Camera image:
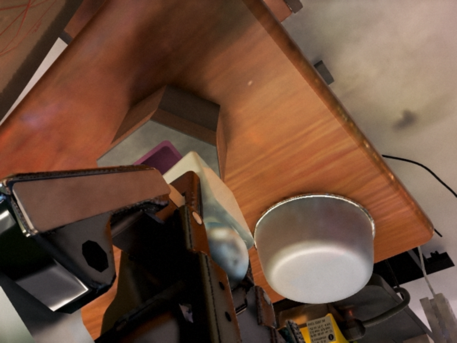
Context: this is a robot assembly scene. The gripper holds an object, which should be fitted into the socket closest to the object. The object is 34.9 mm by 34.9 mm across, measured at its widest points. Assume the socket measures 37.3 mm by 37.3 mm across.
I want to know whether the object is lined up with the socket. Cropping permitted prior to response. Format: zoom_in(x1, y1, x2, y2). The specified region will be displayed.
zoom_in(70, 50, 340, 320)
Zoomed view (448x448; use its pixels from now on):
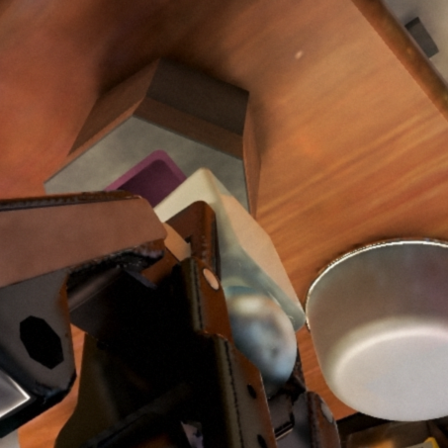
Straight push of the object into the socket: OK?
Not yet. Tilt the object's back end 9 degrees left and 6 degrees away from the camera, pivoting on its leading end. Twist it 2 degrees clockwise, as seen from its back end. Shift the object 15.8 mm left and 10.9 mm away from the camera. Then slide it straight in.
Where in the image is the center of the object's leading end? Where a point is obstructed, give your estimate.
(198, 237)
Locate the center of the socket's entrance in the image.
(153, 225)
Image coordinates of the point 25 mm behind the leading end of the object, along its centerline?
(209, 268)
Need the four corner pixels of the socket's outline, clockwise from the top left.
(80, 216), (159, 156), (225, 233), (147, 288)
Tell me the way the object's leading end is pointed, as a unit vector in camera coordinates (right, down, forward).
[-0.23, -0.30, 0.93]
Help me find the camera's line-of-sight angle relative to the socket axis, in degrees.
24
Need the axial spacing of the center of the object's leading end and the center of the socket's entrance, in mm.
26.0
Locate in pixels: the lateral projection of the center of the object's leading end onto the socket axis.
(143, 256)
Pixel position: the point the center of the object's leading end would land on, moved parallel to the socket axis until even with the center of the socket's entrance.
(202, 208)
